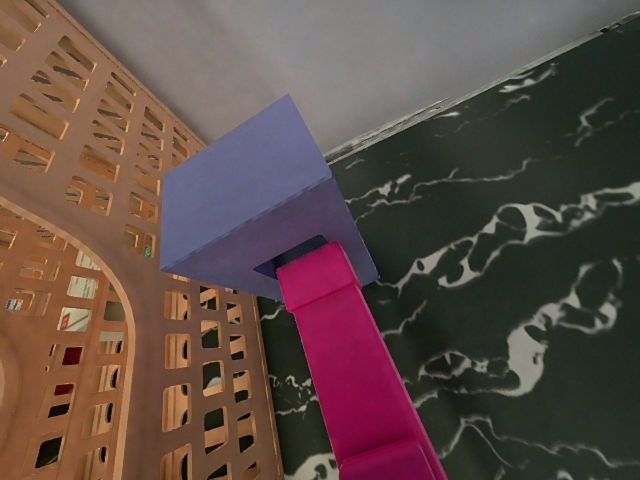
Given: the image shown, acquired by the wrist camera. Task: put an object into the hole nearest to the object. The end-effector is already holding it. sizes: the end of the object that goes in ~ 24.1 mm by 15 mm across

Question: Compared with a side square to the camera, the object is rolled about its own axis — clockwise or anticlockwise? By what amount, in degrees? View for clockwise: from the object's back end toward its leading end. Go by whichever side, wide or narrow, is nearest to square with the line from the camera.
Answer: 13° anticlockwise
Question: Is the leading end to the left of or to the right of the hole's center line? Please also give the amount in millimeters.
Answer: 5.4 mm right
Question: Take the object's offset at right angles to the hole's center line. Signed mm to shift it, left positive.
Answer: 5.4 mm
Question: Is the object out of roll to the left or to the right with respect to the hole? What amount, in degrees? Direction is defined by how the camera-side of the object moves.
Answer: 1° right
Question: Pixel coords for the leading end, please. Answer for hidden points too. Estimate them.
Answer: (312, 259)
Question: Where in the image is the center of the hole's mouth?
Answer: (296, 259)
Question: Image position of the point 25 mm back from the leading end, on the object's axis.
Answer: (337, 328)
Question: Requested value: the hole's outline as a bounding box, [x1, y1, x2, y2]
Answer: [250, 233, 336, 280]
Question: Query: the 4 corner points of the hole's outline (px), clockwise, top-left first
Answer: (250, 269), (320, 233), (336, 251), (278, 280)
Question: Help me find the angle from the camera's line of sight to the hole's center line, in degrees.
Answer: 64
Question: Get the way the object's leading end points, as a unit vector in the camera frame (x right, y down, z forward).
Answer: [-0.33, -0.81, 0.48]
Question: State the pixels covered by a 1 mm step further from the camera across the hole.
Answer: 1.2
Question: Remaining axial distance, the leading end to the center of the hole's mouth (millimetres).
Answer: 2.1 mm
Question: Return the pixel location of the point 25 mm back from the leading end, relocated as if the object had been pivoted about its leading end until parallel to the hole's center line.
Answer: (337, 328)
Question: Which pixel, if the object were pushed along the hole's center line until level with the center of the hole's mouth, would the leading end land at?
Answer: (310, 255)
